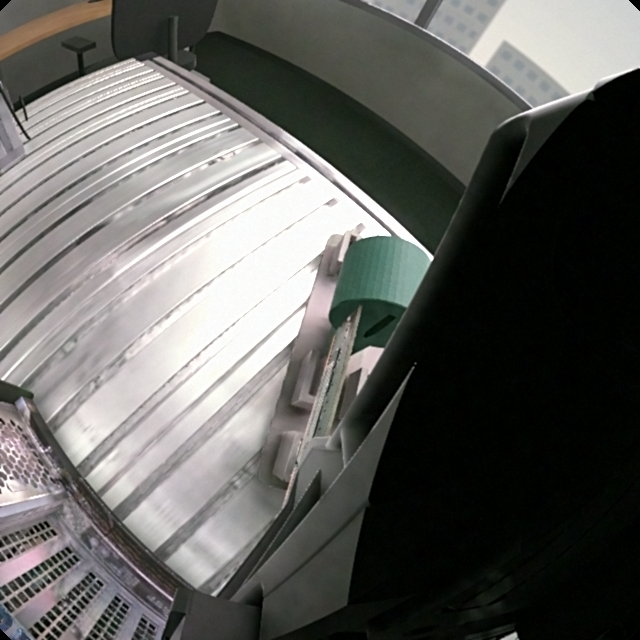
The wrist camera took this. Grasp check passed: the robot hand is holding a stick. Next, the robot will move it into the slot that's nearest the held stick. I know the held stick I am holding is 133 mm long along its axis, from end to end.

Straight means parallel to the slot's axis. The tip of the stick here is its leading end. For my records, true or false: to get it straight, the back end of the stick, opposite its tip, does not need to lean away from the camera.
False
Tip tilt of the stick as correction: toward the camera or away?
As correction, the tip should be tilted 6° toward the camera.
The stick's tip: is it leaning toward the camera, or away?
away
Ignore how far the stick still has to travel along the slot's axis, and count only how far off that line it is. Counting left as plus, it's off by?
15.9 mm
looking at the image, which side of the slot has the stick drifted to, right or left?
left
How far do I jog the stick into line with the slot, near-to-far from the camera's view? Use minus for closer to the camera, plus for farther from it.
+6.2 mm
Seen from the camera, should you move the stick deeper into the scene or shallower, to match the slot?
Deeper
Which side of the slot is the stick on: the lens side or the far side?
the lens side
